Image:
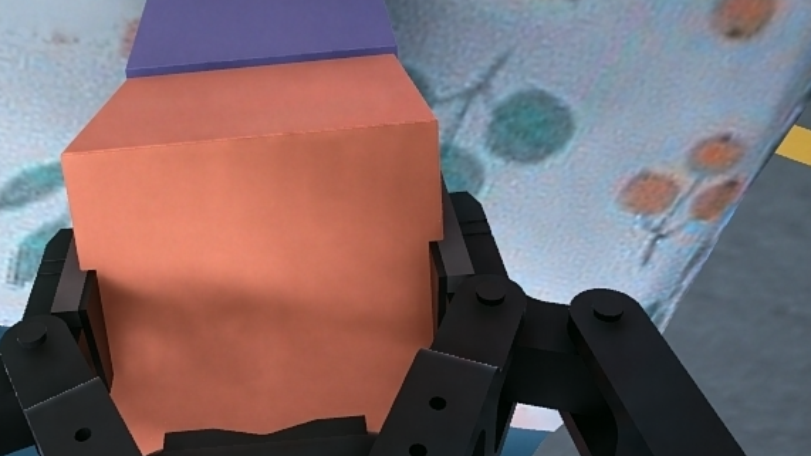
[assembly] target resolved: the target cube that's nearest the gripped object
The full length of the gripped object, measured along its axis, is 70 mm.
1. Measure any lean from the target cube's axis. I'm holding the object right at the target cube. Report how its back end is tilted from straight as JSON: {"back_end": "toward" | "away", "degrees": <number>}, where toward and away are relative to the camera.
{"back_end": "toward", "degrees": 15}
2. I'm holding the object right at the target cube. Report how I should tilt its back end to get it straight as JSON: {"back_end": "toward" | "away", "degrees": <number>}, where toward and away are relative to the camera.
{"back_end": "away", "degrees": 15}
